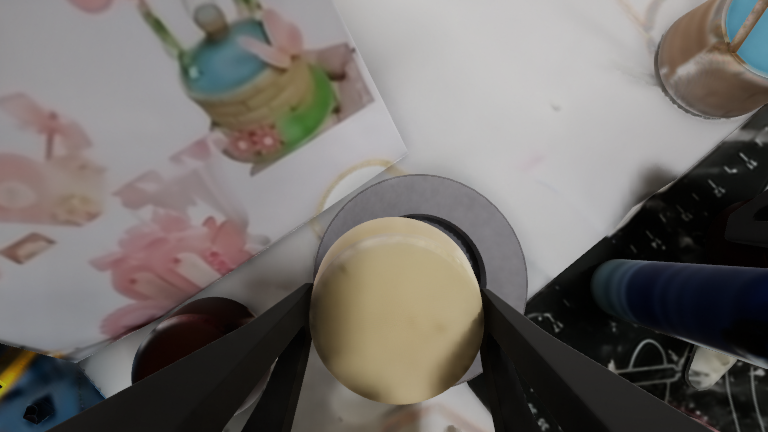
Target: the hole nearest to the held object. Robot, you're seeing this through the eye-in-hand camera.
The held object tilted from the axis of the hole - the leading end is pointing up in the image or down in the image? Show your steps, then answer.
Leading end at [395, 296]
20 mm back along its center line: [395, 314]
If it were straight, that would be at [395, 305]
The difference has a component of 9.6 px down in the image
At about 3.0 px/mm, that's 9.6 / 3.0 = 3.2 mm
Its tail end leans asin(3.2 / 20) = 9° that way, so its leading end points up in the image
So: up

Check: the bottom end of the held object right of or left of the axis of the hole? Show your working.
Leading end at [395, 296], hole at [419, 278]
Gap along the axis ≈ 34.2 mm
Pushed straight in, it lands at [395, 287]
Its miss has a component of 23.9 px left
Scale that way ≈ 1.97 px/mm
Offset = 23.9 / 1.97 = 12.1 mm
So: left

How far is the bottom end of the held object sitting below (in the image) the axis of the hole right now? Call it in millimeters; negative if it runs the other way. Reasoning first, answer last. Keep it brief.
Leading end at [395, 296], hole at [419, 278]
Gap along the axis ≈ 34.2 mm
Pushed straight in, it lands at [395, 287]
Its miss has a component of 8.4 px down in the image
Scale that way ≈ 2.0 px/mm
Offset = 8.4 / 2.0 = 4.2 mm
So: 4.2
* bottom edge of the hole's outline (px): [420, 348]
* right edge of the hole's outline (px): [486, 279]
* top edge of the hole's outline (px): [418, 212]
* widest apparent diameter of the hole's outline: 135 px
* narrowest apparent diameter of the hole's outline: 131 px
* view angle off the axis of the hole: 6°
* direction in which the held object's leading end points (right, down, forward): [0.04, -0.05, 1.00]
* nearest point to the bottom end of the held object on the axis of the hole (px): [425, 286]
